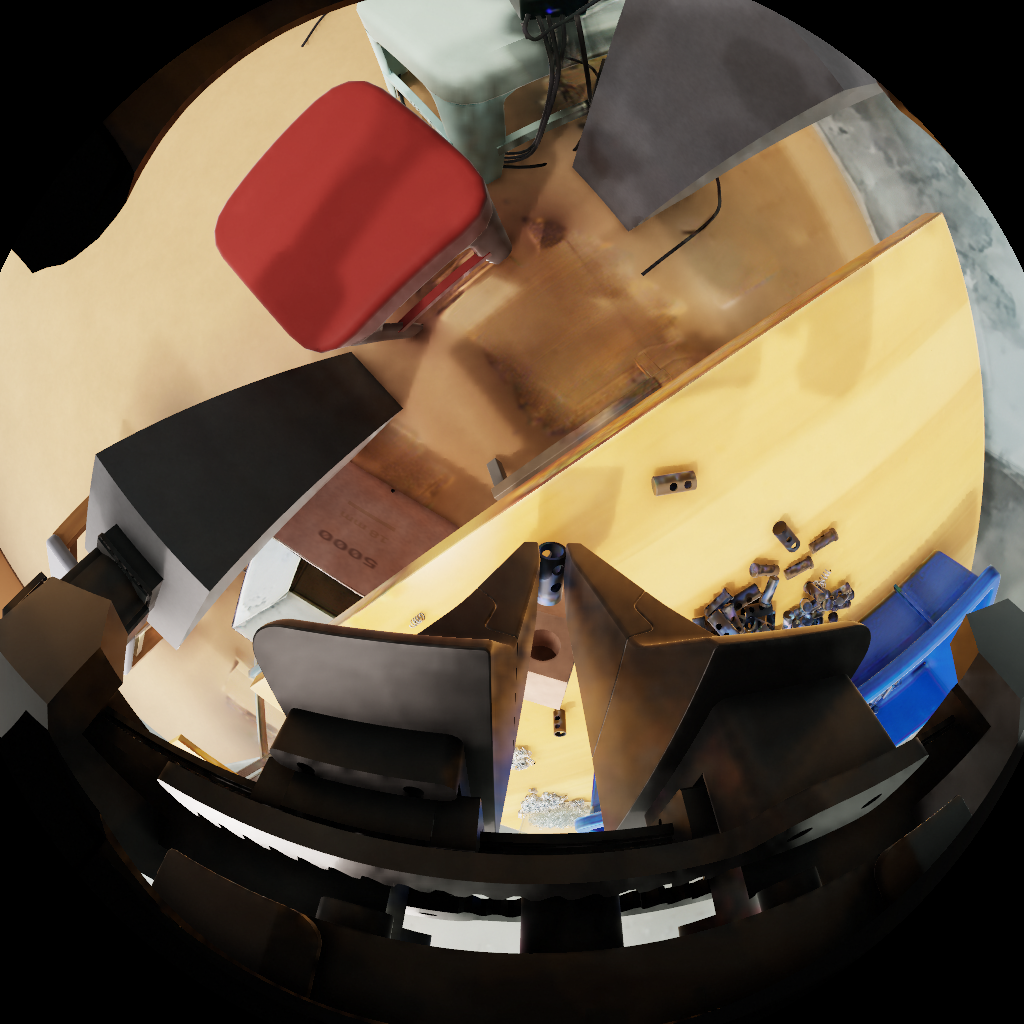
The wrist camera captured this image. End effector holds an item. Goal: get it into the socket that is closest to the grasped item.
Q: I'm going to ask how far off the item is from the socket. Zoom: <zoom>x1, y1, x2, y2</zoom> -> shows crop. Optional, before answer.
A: <zoom>480, 520, 660, 700</zoom>
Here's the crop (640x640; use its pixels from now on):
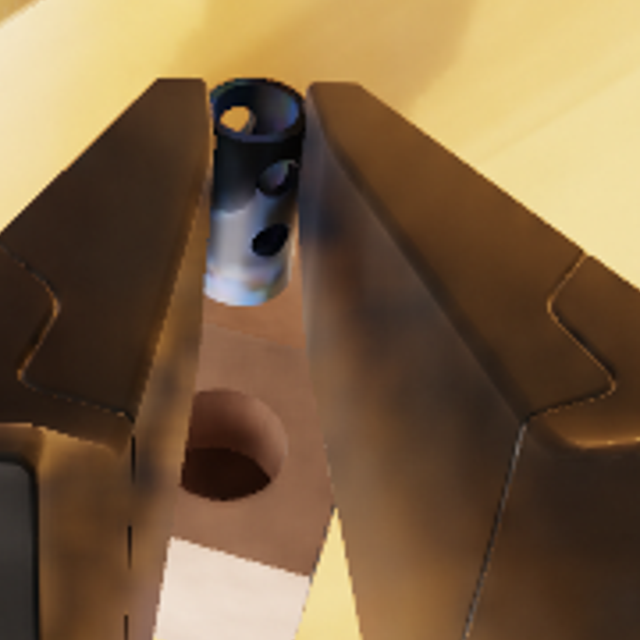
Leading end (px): (241, 274)
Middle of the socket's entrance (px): (221, 443)
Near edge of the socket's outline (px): (214, 500)
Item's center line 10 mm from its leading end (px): (249, 186)
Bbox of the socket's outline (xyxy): [156, 389, 286, 500]
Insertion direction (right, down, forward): [0.00, 0.76, 0.65]
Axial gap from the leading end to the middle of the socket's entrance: 14 mm
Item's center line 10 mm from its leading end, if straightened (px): (249, 199)
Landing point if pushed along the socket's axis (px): (230, 362)
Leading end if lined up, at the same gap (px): (232, 359)
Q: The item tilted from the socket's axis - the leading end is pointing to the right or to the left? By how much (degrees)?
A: 0.9 degrees right
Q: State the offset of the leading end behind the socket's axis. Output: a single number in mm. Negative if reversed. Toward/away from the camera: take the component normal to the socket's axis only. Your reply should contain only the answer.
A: +9
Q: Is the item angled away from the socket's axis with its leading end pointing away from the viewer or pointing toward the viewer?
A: Toward
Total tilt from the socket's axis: 8.6 degrees
